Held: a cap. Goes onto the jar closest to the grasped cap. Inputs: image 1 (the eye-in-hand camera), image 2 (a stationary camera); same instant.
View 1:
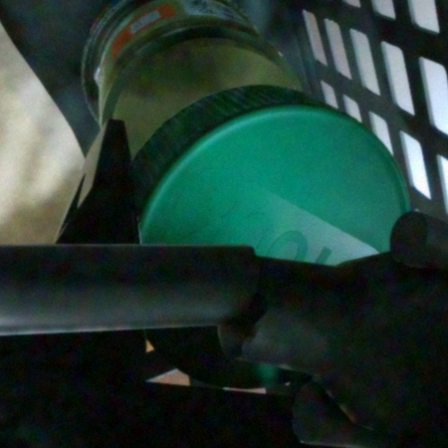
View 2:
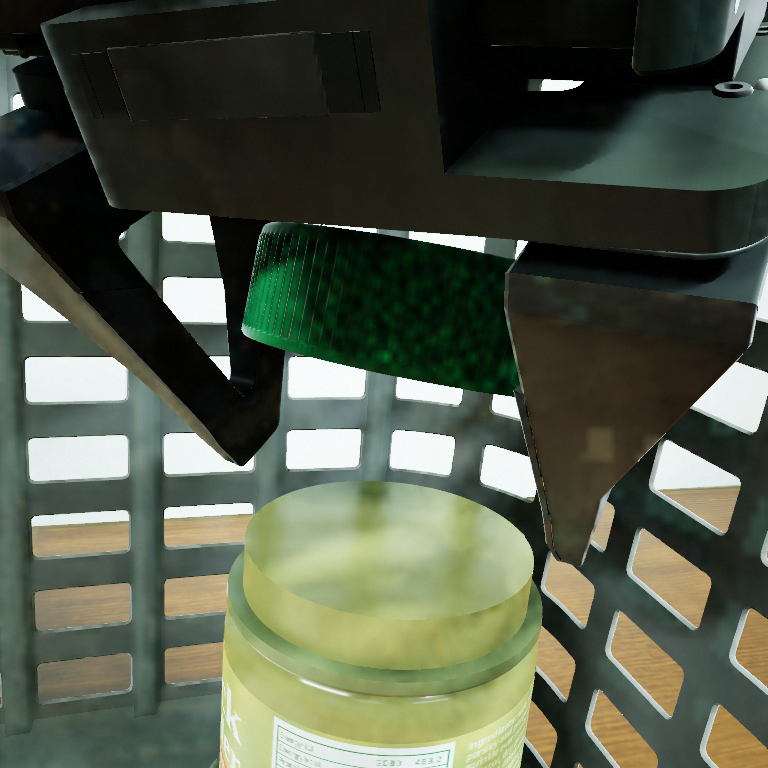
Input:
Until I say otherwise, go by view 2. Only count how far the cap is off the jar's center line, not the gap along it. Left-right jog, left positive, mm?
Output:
3.0 mm

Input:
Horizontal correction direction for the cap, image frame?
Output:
left

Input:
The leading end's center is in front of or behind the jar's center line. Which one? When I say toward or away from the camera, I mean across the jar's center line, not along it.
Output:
In front

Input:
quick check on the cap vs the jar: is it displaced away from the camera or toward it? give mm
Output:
toward the camera, 4.0 mm

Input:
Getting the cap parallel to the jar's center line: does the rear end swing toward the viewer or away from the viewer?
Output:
Toward

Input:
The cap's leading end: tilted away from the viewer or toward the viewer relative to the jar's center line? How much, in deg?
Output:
Toward, 9 degrees

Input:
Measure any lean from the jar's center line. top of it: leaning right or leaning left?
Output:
right

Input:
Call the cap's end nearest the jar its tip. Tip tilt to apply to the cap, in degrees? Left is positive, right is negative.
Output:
-6°

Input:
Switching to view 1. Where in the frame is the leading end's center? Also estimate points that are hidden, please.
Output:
(251, 220)

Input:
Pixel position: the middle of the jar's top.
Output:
(214, 142)

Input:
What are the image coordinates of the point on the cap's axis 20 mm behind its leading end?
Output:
(283, 254)

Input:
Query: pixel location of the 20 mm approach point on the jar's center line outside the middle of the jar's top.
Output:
(226, 172)

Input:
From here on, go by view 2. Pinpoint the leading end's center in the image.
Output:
(419, 362)

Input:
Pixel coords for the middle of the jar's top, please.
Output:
(389, 536)

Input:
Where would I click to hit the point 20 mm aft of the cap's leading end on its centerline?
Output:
(440, 257)

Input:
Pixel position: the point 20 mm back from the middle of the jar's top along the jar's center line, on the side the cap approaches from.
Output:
(397, 446)

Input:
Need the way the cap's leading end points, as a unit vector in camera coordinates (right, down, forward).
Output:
[-0.18, 0.98, 0.12]

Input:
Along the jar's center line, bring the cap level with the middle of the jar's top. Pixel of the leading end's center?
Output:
(403, 546)

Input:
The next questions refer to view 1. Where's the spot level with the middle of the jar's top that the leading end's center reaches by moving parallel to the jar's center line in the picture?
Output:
(223, 154)

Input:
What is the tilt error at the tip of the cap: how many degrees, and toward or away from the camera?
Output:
6° away from the camera

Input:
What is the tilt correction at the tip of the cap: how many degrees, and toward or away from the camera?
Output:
6° toward the camera
